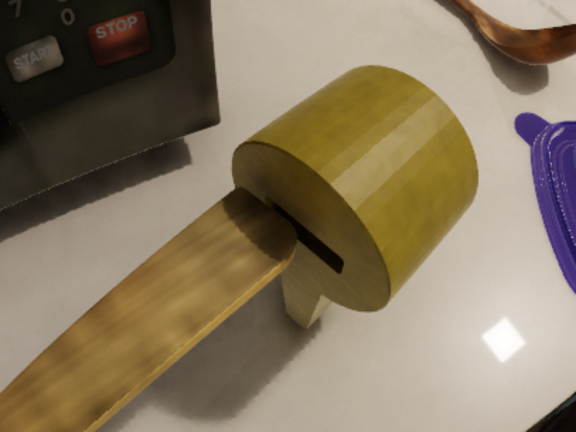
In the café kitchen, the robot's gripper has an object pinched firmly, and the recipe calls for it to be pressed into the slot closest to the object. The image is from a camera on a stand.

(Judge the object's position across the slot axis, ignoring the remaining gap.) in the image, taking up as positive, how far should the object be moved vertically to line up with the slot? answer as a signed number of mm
-10 mm
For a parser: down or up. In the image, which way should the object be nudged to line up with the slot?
down
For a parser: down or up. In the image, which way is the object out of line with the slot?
up
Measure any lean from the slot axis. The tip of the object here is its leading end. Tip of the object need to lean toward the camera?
Yes
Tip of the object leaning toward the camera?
No
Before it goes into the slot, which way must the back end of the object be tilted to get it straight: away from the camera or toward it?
The back end must be tilted 2° away from the camera.
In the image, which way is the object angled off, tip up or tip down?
Tip down
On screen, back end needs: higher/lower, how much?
Lower, 3°
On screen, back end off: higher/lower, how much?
Higher, 3°
